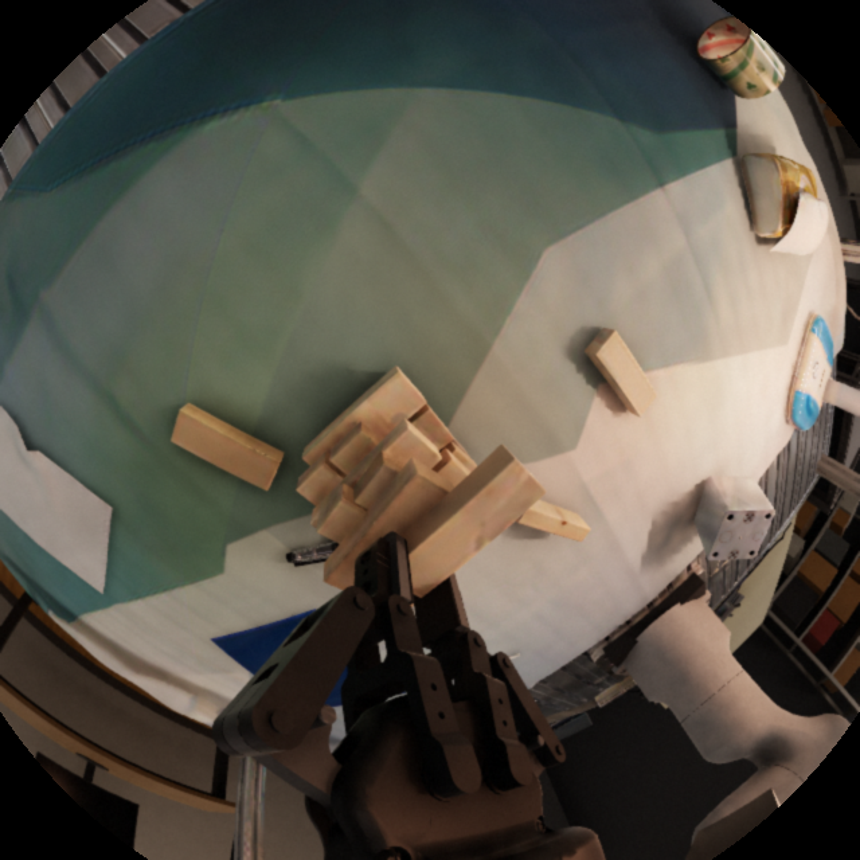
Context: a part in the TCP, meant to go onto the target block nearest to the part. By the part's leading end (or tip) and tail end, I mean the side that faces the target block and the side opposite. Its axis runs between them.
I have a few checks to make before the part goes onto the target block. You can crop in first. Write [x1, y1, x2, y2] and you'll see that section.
[210, 280, 660, 730]
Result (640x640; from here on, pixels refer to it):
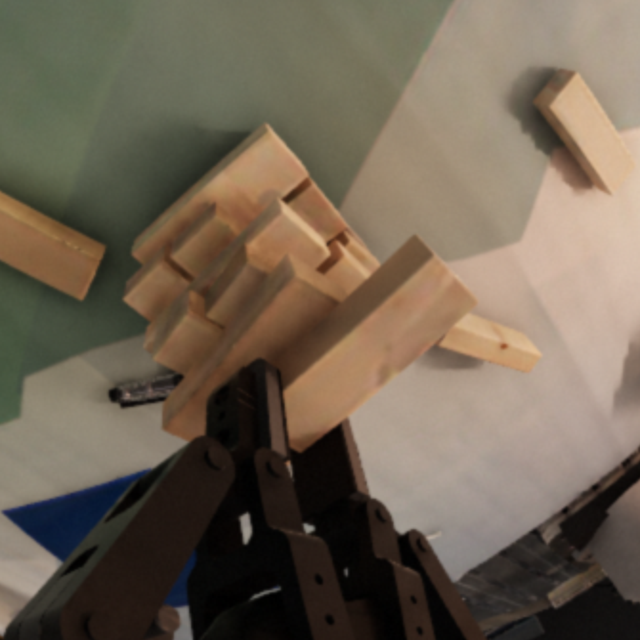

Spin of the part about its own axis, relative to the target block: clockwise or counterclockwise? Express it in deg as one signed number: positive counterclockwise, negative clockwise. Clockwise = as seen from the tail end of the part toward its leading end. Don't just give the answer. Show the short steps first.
Across its leading end, its midline runs from (267, 408) to (438, 256)
Matched to the target block, that would run from (269, 409) to (436, 254)
So it's rolled about 2° clockwise
Final answer: -2

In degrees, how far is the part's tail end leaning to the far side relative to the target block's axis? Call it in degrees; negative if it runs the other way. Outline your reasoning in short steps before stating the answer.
Leading end at (349, 338)
10 mm back along its center line: (357, 357)
If it were straight, that would be at (357, 357)
The difference has a component of 0.2 px to the far side
At about 2.51 px/mm, that's 0.2 / 2.51 = 0.1 mm
Its tail end leans asin(0.1 / 10) = 1° that way, so its leading end points to the near side
Final answer: 1

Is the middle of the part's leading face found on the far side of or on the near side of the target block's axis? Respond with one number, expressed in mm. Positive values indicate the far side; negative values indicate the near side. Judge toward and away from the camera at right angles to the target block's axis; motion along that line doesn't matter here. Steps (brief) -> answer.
Leading end at (349, 338), target block at (318, 409)
Gap along the axis ≈ 1.0 mm
Pushed straight on, it lands at (348, 336)
Its miss has a component of 58.7 px to the near side
Scale that way ≈ 2.22 px/mm
Offset = 58.7 / 2.22 = 26.4 mm
Final answer: -26.4

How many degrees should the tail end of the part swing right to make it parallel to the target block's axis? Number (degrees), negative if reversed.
0
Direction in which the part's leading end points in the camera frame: [-0.19, -0.37, 0.91]
